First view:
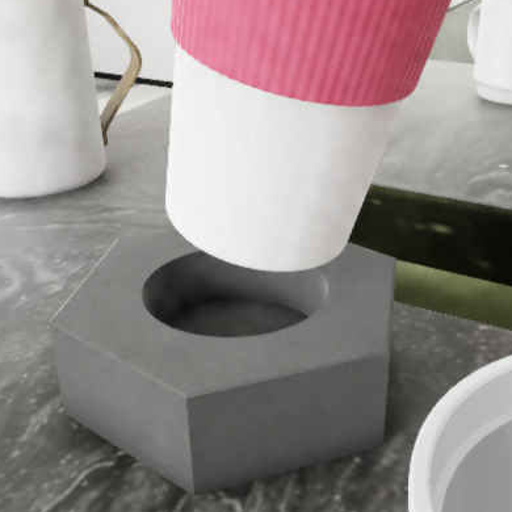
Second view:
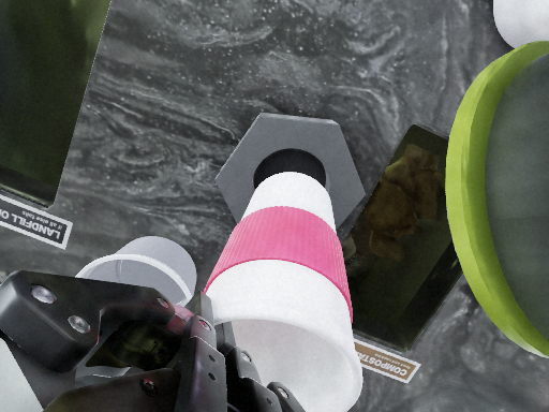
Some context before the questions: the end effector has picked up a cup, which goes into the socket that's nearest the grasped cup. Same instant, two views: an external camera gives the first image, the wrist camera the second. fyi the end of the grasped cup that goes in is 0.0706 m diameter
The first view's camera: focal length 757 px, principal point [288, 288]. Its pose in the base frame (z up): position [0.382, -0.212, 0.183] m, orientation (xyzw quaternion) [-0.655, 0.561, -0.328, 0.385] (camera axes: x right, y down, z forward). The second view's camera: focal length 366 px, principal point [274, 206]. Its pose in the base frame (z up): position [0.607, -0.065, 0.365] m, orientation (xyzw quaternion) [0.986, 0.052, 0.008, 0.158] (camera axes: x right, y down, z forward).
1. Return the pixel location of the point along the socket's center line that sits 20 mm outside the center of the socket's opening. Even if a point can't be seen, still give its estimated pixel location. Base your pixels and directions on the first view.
[233, 240]
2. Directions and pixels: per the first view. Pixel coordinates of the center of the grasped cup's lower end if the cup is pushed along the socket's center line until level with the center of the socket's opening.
[259, 288]
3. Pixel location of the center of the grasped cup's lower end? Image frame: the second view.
[291, 206]
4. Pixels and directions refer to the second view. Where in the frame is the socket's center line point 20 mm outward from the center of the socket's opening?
[291, 193]
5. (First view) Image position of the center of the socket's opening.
[235, 287]
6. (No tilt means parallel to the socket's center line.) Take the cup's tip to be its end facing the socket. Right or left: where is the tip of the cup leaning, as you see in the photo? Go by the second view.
right
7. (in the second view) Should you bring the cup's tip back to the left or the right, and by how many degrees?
The left, 8°
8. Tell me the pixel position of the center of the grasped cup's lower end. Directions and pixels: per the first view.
[257, 218]
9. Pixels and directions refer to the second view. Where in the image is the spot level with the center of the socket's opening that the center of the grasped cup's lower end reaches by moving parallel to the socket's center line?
[289, 197]
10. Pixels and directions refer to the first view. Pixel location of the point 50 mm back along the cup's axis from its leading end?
[286, 91]
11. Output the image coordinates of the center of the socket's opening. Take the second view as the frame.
[290, 187]
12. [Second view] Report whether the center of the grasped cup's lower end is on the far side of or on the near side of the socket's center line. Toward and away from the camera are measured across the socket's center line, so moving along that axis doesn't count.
far side
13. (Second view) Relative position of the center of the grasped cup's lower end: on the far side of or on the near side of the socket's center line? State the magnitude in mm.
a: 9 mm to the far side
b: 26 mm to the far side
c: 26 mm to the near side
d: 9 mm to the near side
a
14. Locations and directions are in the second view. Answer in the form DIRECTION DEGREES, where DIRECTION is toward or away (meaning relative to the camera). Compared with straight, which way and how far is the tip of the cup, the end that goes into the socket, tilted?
toward 12
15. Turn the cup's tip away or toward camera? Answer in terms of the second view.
away
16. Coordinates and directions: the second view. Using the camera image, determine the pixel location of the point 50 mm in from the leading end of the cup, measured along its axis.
[286, 242]
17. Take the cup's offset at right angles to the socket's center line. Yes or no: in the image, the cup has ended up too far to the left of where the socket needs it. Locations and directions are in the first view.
No
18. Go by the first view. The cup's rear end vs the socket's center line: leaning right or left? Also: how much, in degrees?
right, 12°
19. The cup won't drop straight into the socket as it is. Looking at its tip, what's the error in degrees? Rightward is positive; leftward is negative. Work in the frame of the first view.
-12°
